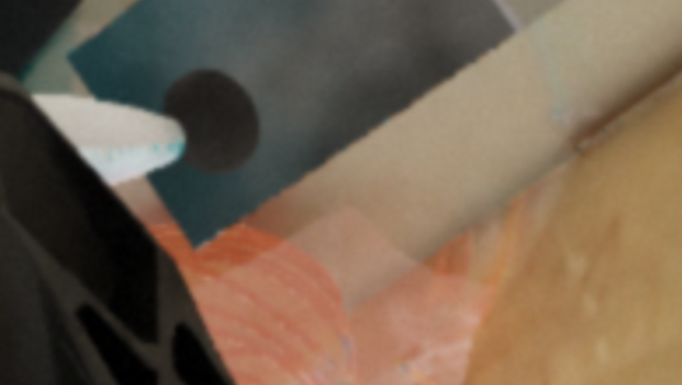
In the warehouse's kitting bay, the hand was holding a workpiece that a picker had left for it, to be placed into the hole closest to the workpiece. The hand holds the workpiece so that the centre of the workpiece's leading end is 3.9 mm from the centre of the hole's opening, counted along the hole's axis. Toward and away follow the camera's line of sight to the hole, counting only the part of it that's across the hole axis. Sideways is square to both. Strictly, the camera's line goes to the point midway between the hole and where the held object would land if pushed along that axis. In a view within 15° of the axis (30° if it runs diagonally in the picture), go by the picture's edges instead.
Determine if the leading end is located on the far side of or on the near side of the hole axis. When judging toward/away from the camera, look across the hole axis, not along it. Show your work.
Leading end at (170, 139), hole at (210, 121)
Gap along the axis ≈ 3.9 mm
Pushed straight in, it lands at (189, 128)
Its miss has a component of 21.2 px to the far side
Scale that way ≈ 9.25 px/mm
Offset = 21.2 / 9.25 = 2.3 mm
Final answer: far side

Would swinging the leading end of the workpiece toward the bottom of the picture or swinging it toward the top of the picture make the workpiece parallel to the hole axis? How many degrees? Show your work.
Leading end at (170, 139)
10 mm back along its center line: (108, 143)
If it were straight, that would be at (118, 169)
The difference has a component of 26.9 px toward the top of the picture
At about 11.61 px/mm, that's 26.9 / 11.61 = 2.3 mm
Its tail end leans asin(2.3 / 10) = 13° that way, so its leading end points toward the bottom of the picture
Final answer: 13 deg up
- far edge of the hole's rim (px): (169, 144)
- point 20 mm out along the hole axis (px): (105, 181)
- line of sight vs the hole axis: 30 deg
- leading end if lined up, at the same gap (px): (191, 132)
